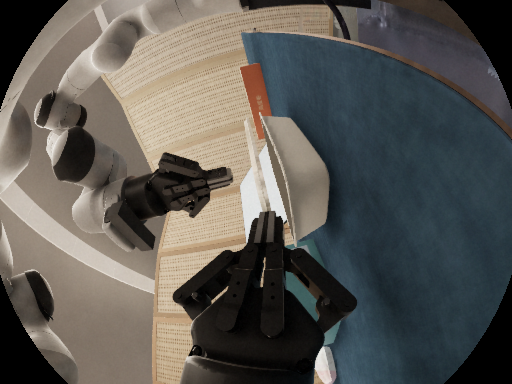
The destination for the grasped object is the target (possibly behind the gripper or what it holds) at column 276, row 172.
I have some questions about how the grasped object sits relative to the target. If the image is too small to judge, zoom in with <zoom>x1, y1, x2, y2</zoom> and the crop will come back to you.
<zoom>130, 30, 380, 280</zoom>
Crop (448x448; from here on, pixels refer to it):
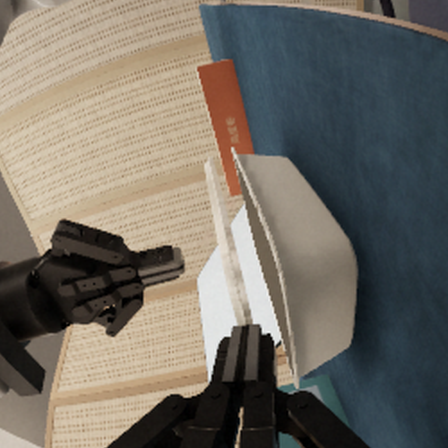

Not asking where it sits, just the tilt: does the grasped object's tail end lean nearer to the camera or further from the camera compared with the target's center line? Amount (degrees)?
1° nearer

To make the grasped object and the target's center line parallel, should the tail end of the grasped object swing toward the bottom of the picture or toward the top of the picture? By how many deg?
1° down

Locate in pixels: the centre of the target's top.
(262, 255)

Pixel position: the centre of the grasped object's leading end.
(238, 261)

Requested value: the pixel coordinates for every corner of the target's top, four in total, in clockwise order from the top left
(228, 138), (281, 267), (298, 404), (254, 250)

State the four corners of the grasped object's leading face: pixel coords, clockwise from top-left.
(209, 146), (242, 272), (271, 409), (236, 257)

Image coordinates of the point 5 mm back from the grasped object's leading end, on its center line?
(231, 263)

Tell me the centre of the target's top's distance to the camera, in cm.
24.9 cm

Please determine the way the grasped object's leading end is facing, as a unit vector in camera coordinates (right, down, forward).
[0.97, -0.23, -0.05]

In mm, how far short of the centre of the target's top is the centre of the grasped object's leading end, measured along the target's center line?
18.8 mm

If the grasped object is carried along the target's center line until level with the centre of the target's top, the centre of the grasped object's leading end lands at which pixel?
(261, 255)

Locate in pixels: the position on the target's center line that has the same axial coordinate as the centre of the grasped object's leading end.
(237, 261)
